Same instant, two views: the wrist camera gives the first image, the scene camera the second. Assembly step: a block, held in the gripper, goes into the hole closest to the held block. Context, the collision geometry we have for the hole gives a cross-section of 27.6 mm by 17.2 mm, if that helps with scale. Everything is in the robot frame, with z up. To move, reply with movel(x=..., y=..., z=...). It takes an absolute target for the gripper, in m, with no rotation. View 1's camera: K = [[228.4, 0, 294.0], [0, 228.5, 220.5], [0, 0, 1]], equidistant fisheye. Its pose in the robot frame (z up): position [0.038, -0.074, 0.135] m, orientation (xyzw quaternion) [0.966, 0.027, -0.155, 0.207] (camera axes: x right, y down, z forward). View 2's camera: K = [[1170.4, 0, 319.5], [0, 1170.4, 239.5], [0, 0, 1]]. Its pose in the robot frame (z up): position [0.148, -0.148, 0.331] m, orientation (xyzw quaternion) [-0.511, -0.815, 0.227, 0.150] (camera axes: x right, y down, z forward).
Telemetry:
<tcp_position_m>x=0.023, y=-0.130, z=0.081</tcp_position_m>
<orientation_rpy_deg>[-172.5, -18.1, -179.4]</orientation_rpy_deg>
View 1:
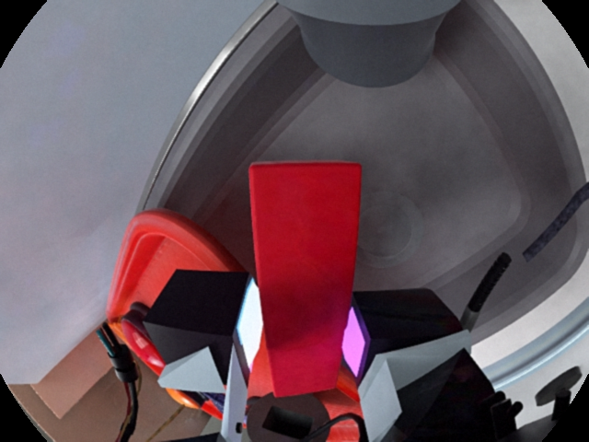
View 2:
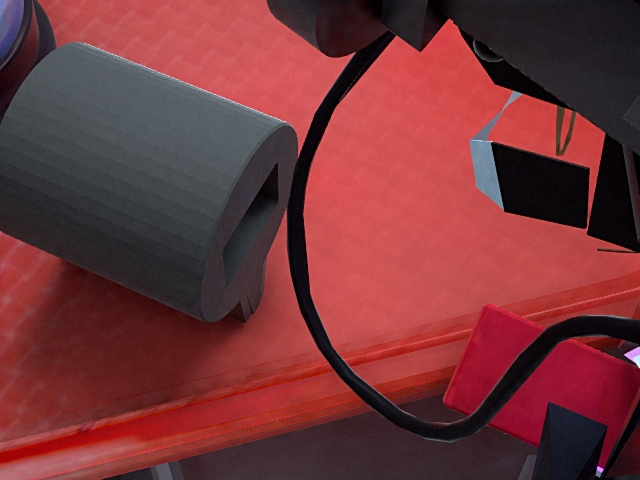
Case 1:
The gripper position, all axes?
x=0.023, y=-0.130, z=0.081

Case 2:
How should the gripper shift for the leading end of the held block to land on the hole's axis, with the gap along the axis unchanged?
movel(x=0.017, y=-0.130, z=0.087)
